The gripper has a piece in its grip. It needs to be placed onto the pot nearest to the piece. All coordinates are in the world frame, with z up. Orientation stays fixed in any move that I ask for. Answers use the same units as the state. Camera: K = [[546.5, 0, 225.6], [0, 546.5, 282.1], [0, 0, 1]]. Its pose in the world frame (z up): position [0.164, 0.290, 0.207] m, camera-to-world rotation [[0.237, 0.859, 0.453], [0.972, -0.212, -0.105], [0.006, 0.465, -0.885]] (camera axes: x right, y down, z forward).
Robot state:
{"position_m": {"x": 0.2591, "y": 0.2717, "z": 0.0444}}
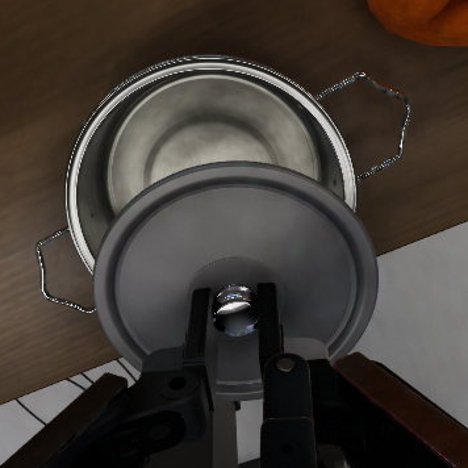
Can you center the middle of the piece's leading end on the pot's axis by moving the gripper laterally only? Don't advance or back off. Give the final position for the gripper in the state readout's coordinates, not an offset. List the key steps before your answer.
Now at {"x": 0.2591, "y": 0.2717, "z": 0.0444}
Move by {"x": -0.0263, "y": -0.0023, "z": 0.0000}
x: 0.2591 - 0.0263 = 0.2328
y: 0.2717 - 0.0023 = 0.2694
z: 0.0444 + 0.0000 = 0.0444
So: {"x": 0.2328, "y": 0.2694, "z": 0.0444}
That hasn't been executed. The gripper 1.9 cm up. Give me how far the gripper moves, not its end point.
{"x": 0.0000, "y": 0.0000, "z": 0.0190}
